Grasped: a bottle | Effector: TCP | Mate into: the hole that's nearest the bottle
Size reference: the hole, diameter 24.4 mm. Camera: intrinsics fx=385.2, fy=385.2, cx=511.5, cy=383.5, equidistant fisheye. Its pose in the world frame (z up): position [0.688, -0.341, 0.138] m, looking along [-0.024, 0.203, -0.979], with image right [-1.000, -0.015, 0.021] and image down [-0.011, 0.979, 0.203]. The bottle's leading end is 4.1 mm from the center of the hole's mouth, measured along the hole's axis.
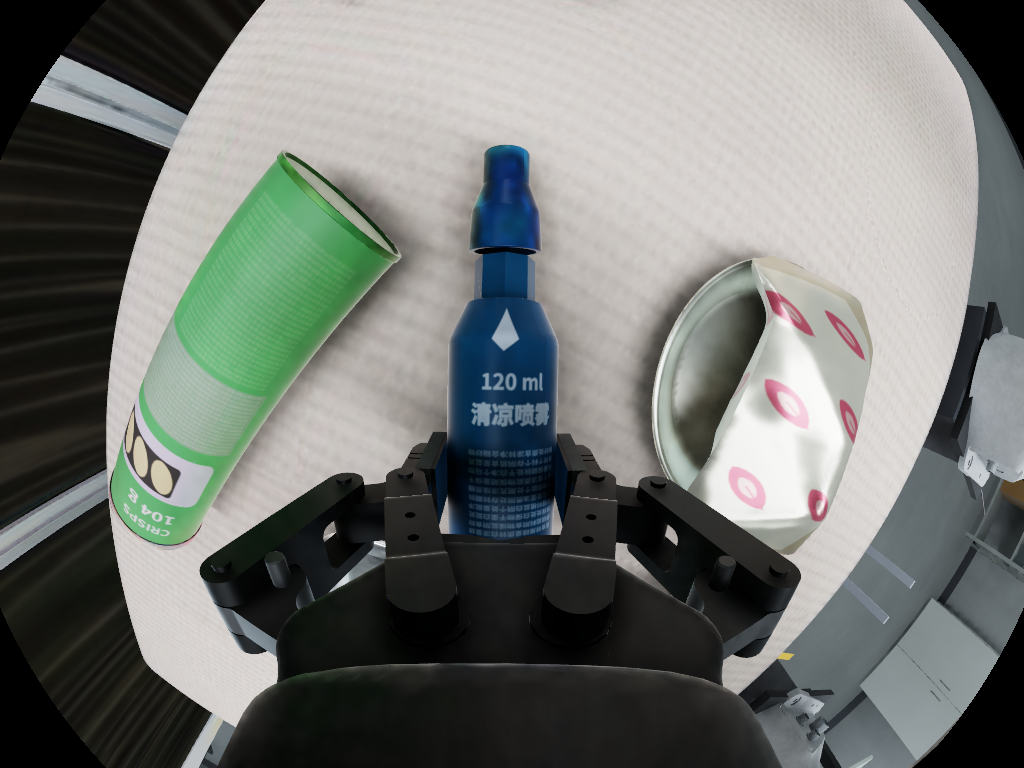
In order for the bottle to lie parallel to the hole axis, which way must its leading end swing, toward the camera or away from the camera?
toward
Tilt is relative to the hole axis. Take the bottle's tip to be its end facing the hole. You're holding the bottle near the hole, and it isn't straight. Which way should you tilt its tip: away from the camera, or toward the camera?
toward
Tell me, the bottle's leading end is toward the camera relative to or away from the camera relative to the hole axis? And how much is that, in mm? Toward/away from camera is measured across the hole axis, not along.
Unclear from this view: probably between 8.0 mm toward and 5.0 mm away. A closer look or another angle would help.
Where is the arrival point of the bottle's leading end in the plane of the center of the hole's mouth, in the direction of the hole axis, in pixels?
[505, 251]
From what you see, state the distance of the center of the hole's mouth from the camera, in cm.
15.7 cm
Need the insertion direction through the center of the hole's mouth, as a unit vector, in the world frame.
[0.00, -1.00, 0.00]
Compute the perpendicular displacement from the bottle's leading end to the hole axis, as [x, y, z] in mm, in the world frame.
[0.1, 0.0, -1.7]
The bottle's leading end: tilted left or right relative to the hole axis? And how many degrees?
0 degrees
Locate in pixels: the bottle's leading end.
[505, 261]
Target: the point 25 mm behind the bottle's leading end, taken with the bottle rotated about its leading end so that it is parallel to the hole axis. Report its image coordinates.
[504, 323]
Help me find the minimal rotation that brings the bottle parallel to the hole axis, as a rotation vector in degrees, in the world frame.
[-11, 0, 0]
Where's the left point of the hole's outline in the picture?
[473, 251]
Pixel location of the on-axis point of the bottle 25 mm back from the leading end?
[503, 323]
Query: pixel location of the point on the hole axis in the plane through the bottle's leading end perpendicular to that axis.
[504, 261]
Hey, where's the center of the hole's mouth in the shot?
[505, 251]
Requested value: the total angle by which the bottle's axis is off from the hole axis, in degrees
11 degrees
